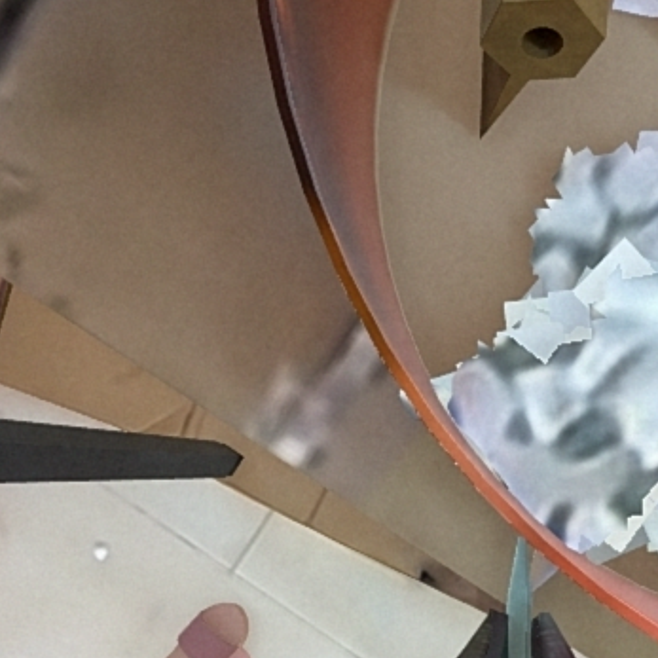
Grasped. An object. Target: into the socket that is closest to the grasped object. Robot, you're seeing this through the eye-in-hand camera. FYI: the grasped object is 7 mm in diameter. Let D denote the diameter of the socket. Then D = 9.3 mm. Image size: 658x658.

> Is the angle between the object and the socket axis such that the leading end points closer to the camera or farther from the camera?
Closer
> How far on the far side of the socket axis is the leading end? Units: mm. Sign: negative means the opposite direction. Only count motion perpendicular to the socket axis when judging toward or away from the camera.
3
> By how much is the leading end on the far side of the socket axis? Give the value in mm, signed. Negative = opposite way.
3
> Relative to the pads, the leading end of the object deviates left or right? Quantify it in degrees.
Right, 2°
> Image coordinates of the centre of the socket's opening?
[542, 43]
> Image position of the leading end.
[522, 536]
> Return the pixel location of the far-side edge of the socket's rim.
[541, 58]
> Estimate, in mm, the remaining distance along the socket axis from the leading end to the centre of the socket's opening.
109 mm
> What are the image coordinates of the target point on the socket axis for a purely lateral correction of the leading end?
[520, 537]
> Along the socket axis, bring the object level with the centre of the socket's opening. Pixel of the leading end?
[543, 51]
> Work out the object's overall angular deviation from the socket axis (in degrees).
15°
